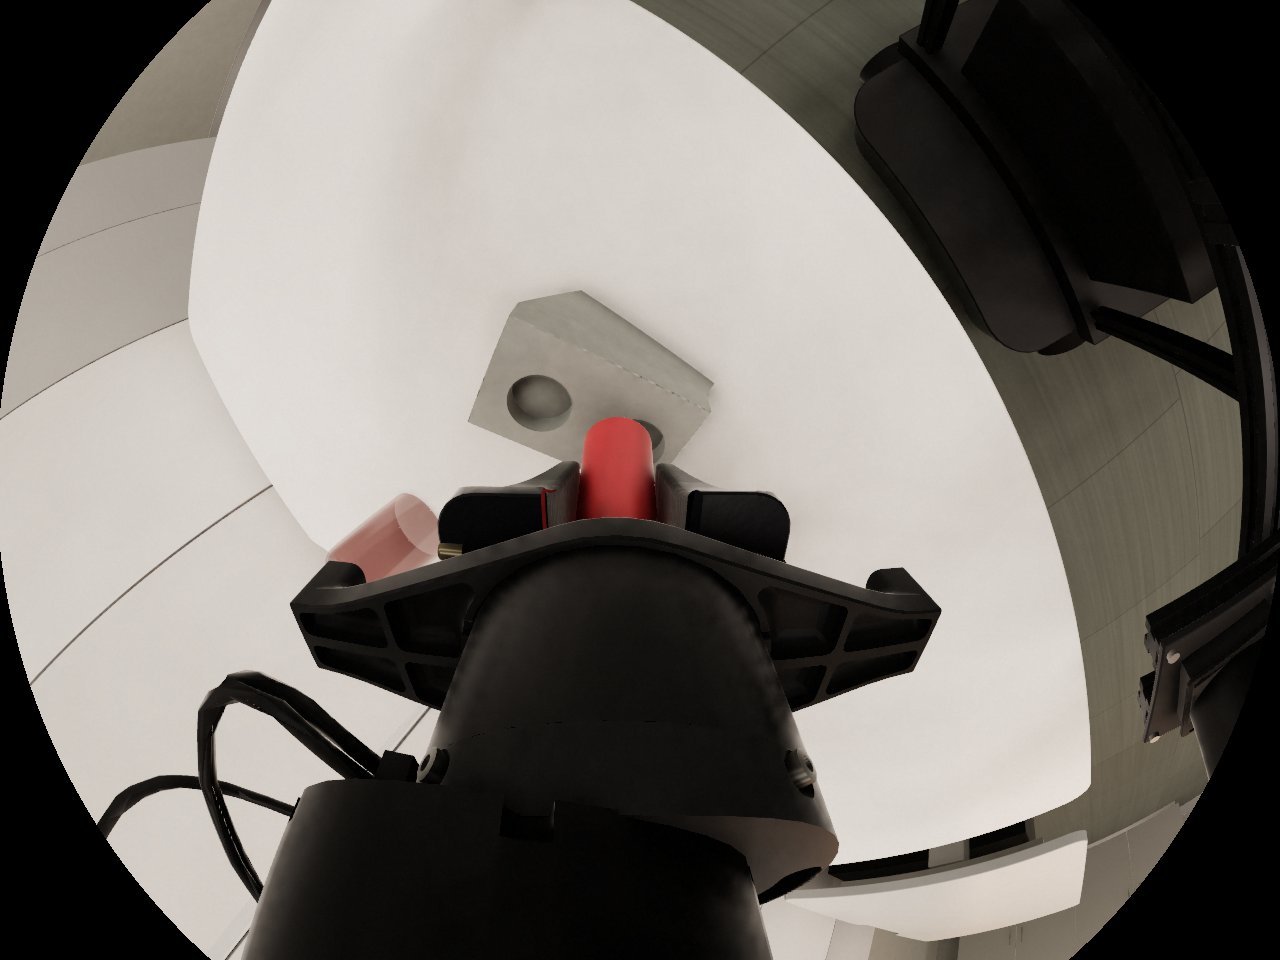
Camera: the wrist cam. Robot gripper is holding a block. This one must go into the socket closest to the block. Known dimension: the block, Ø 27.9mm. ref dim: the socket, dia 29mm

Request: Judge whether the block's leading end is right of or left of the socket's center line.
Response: Left
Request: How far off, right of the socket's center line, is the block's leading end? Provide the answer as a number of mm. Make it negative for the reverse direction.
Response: -6.8
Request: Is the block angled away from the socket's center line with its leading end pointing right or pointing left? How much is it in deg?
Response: 1 deg left
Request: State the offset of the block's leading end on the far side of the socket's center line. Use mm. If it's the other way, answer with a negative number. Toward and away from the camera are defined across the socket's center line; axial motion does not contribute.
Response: -12.1
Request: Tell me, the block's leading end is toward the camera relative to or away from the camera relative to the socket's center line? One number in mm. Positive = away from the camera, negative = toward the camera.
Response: -12.1
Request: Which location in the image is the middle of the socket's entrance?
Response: (633, 445)
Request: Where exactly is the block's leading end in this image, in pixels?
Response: (617, 444)
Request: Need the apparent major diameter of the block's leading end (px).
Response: 67
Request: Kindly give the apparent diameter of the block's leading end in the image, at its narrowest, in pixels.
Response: 54
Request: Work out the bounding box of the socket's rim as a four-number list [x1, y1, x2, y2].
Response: [601, 419, 665, 470]
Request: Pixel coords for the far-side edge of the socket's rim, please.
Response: (632, 470)
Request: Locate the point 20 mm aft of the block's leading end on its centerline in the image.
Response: (617, 475)
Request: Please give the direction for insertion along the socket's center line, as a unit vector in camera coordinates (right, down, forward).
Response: [-0.01, -0.66, 0.75]
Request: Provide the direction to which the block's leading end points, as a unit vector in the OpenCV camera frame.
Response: [-0.03, -0.66, 0.75]
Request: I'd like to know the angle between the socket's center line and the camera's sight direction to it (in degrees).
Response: 37
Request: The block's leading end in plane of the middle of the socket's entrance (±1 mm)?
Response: No
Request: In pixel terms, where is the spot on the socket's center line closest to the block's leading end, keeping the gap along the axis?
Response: (633, 467)
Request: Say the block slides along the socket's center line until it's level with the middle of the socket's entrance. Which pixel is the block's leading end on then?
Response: (618, 423)
